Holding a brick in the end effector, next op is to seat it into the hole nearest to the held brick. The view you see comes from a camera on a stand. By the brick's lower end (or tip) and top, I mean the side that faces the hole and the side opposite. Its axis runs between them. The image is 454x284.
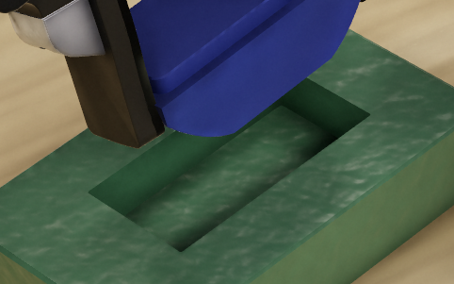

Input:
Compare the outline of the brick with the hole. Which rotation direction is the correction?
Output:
Counterclockwise
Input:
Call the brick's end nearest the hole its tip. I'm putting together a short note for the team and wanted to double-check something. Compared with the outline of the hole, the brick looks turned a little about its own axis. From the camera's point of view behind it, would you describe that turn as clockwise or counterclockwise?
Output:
Clockwise
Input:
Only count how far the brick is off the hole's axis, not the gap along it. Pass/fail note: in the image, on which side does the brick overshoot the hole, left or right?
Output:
Right
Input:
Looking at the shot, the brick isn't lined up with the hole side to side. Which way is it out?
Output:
Right
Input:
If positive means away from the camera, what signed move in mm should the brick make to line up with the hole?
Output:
+0.6 mm
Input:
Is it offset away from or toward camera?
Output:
Toward
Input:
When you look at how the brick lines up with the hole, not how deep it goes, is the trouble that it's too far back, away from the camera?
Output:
No
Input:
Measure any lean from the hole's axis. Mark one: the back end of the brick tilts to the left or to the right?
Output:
left
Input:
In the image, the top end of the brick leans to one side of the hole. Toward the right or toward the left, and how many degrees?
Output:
Toward the left, 8°
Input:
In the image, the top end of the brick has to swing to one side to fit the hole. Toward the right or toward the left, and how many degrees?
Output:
Toward the right, 8°
